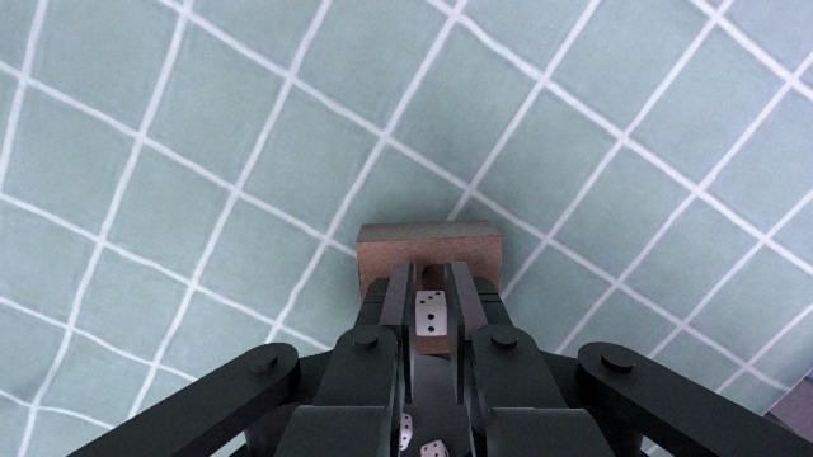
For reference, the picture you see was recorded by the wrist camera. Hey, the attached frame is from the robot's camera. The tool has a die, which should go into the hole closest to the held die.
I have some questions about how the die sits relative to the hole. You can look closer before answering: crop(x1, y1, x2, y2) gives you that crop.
crop(360, 210, 520, 370)
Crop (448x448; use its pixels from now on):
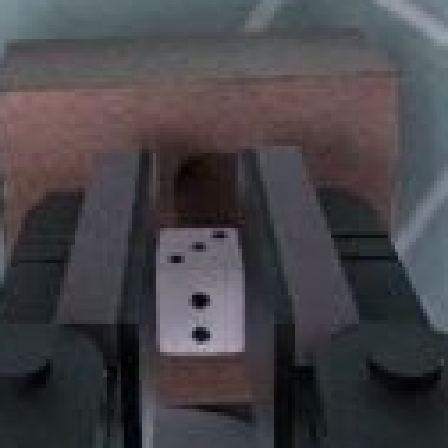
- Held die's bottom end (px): x=199, y=263
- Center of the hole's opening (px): x=243, y=213
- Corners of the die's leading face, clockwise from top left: x=152, y=224, x=243, y=222, x=244, y=301, x=156, y=302
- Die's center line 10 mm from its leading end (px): x=200, y=310
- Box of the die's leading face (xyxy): [152, 222, 244, 302]
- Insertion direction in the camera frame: [-0.02, -0.29, 0.96]
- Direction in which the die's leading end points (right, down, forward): [0.05, -0.32, 0.94]
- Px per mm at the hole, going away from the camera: 7.0
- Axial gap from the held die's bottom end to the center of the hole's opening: 6 mm
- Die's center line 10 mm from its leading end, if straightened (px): x=207, y=308
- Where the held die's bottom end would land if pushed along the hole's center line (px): x=194, y=240

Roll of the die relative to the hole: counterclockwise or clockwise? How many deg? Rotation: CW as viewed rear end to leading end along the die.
1° counterclockwise

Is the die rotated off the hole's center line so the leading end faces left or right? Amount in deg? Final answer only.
5° right

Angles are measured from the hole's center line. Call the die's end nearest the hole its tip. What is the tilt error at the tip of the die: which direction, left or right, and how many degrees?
Right, 5°

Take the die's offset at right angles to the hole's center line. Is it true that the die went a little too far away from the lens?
Yes

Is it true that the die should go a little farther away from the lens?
No
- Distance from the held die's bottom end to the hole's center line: 7 mm
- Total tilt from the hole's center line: 5°
